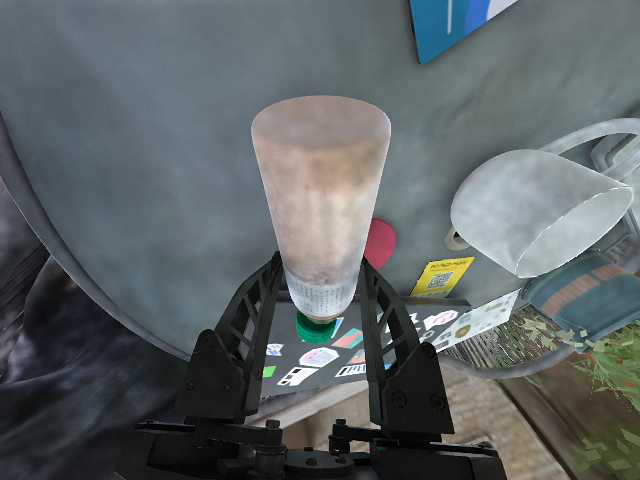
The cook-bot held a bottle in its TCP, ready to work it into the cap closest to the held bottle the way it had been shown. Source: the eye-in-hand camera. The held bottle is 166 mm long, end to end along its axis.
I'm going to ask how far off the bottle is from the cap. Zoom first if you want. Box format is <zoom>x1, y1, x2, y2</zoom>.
<zoom>230, 170, 420, 360</zoom>
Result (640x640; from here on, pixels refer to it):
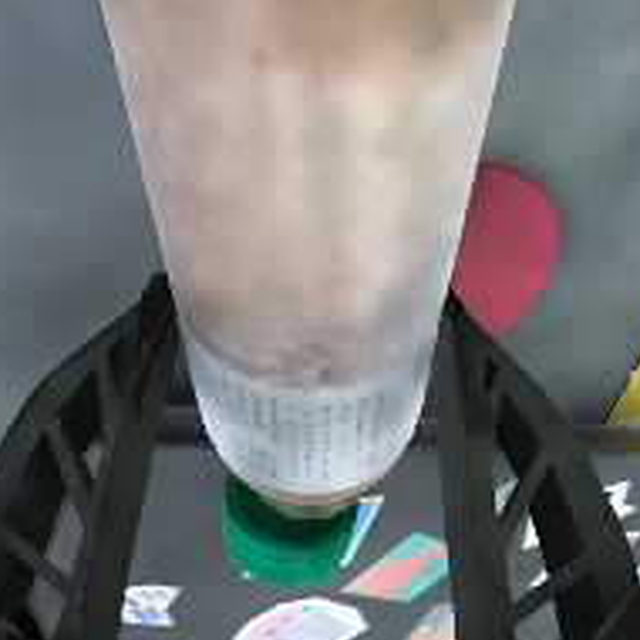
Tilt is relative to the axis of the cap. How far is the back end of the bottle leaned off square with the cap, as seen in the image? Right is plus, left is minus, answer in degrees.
-4°
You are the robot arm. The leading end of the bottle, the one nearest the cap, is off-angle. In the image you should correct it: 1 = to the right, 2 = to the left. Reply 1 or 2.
2
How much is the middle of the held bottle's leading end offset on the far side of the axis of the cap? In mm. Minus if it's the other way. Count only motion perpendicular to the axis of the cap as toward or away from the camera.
-4.1
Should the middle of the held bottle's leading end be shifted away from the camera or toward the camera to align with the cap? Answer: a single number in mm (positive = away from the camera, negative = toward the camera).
4.1
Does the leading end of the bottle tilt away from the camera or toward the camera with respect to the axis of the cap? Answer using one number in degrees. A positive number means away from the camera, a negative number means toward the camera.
20
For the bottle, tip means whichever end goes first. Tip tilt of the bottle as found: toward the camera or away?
As found, the tip is tilted 20° away from the camera.
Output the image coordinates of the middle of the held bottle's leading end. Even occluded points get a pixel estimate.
[310, 457]
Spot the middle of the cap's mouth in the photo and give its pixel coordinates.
[292, 492]
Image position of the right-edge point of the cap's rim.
[349, 501]
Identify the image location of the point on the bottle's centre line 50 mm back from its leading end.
[309, 364]
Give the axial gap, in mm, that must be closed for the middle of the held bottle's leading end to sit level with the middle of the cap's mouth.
19.6 mm
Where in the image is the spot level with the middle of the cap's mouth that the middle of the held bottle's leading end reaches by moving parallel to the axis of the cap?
[303, 505]
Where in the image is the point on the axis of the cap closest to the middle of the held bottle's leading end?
[298, 445]
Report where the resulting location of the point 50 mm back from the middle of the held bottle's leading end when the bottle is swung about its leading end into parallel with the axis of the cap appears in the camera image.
[331, 313]
